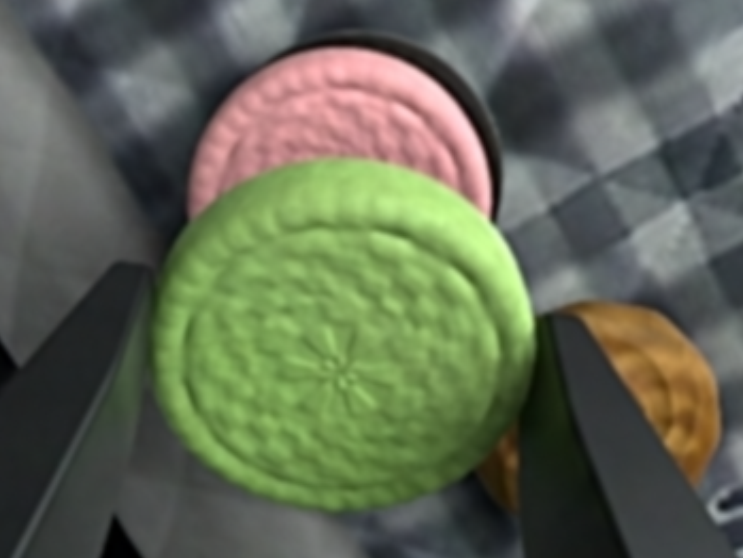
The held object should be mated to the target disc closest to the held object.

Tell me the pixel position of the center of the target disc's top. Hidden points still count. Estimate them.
[338, 213]

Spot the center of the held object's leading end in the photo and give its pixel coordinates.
[339, 318]

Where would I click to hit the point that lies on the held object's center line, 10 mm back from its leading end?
[339, 371]

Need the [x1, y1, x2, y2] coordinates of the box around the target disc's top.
[189, 64, 488, 348]

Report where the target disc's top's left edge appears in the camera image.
[187, 210]

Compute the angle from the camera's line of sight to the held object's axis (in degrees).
34°

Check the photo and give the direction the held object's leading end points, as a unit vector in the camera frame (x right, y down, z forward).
[0.02, -0.40, 0.91]

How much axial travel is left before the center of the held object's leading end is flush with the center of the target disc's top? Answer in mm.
13.4 mm

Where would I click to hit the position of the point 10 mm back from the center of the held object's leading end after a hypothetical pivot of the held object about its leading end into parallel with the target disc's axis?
[339, 360]

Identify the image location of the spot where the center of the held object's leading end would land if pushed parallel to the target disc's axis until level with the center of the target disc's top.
[340, 272]

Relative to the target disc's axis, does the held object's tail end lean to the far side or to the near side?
far side

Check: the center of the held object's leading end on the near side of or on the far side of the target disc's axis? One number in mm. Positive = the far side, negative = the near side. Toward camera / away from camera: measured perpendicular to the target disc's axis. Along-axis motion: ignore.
8.2

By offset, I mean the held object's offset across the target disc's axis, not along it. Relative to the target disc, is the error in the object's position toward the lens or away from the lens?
Away from the lens

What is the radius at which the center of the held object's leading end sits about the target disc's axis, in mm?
8.2 mm
